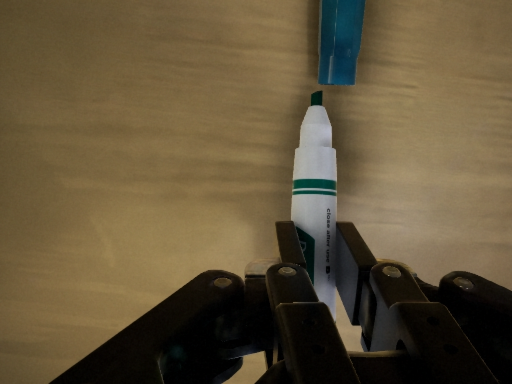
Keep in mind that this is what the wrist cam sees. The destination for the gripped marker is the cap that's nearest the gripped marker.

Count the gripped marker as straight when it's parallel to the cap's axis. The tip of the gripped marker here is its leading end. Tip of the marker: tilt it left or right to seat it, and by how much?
Right by 2°
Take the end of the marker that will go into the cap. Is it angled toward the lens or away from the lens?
Away from the lens
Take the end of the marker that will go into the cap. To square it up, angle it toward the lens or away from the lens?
Toward the lens
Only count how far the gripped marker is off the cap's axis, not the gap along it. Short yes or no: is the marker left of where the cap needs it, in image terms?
Yes
